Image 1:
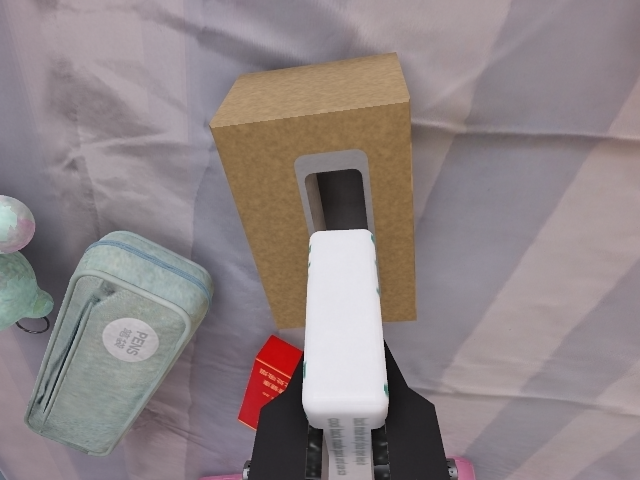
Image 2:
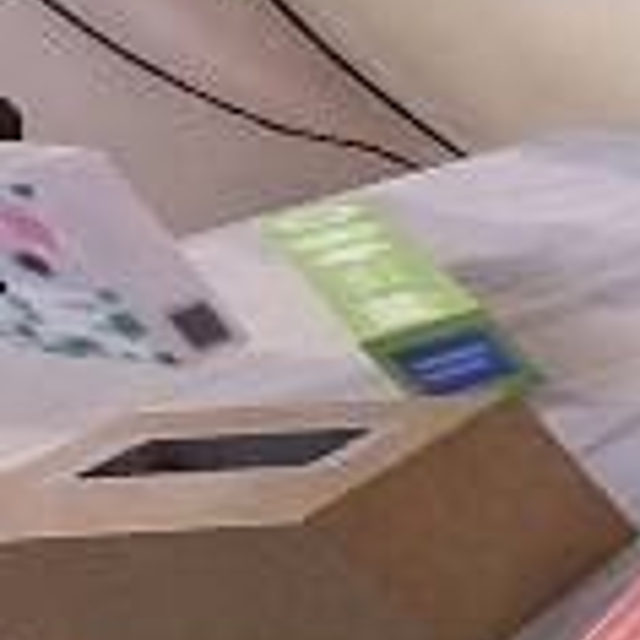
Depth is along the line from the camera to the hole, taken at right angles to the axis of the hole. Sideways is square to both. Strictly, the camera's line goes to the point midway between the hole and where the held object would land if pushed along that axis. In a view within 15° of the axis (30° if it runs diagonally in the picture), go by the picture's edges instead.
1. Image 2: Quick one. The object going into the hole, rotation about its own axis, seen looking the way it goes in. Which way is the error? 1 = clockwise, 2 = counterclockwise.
1

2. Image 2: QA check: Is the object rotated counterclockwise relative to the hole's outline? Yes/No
No

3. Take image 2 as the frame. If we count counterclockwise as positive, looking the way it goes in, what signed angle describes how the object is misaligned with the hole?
-5°

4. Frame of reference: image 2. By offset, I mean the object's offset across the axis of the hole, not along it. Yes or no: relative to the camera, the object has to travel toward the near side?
Yes

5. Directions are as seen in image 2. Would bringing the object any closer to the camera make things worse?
No

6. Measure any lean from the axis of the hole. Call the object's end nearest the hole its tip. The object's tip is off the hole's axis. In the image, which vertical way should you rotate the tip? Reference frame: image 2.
Up

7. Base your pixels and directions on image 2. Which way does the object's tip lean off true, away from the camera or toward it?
Away
